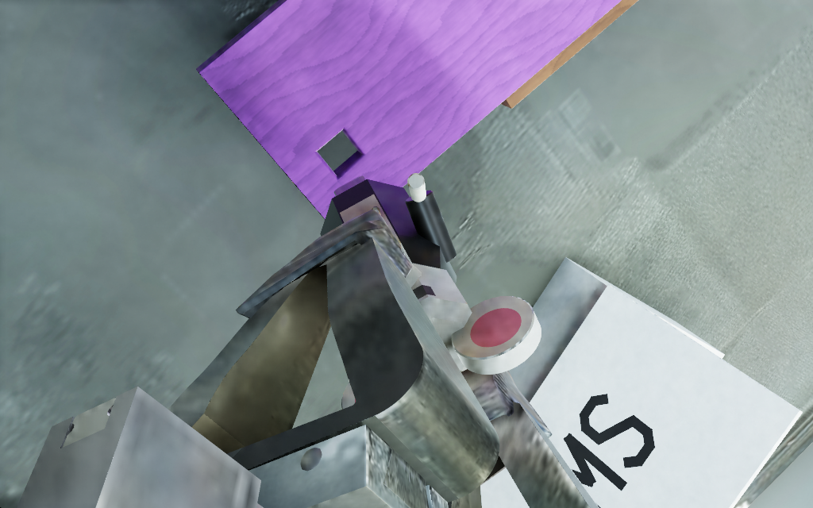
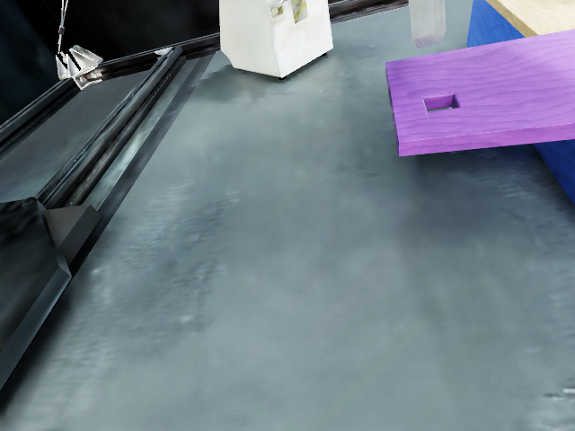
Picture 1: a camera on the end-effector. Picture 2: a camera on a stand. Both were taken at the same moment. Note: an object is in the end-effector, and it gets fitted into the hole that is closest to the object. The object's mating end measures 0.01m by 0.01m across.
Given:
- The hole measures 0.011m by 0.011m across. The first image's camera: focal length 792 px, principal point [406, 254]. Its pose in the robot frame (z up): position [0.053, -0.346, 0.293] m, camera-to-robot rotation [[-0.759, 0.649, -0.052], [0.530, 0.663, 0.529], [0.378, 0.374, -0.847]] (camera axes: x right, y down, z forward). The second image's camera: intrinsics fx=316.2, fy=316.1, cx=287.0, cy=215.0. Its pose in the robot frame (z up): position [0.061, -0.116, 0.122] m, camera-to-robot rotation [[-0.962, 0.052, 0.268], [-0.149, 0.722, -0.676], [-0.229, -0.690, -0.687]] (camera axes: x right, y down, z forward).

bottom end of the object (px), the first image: [353, 191]
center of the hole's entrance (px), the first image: [340, 153]
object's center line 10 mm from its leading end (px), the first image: [359, 204]
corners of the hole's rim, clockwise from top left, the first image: [316, 151], [344, 128], [364, 155], [337, 177]
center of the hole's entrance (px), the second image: [440, 101]
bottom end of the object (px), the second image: [429, 41]
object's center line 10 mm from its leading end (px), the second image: [427, 10]
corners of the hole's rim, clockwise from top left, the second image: [422, 97], [454, 92], [460, 107], [427, 111]
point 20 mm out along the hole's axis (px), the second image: [446, 48]
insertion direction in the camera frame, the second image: [0.23, 0.69, 0.69]
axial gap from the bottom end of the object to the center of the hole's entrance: 24.0 mm
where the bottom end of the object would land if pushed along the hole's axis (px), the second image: [424, 106]
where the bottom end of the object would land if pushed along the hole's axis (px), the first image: [329, 168]
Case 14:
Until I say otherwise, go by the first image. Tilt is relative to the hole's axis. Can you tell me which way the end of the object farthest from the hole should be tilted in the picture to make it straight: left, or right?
Right
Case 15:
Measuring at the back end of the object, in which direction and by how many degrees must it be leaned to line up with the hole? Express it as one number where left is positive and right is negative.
-7°
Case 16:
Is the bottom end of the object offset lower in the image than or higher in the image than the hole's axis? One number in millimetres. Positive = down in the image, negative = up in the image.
4.8
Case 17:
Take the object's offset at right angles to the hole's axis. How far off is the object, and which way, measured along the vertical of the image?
4.8 mm toward the bottom
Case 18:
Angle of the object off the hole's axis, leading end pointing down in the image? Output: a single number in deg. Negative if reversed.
-4
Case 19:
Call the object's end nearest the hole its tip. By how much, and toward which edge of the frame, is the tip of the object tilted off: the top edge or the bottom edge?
4° toward the top edge
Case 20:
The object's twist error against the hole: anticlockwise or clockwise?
The twist error is clockwise.
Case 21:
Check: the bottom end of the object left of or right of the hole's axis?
left
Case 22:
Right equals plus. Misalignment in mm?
-4.0 mm
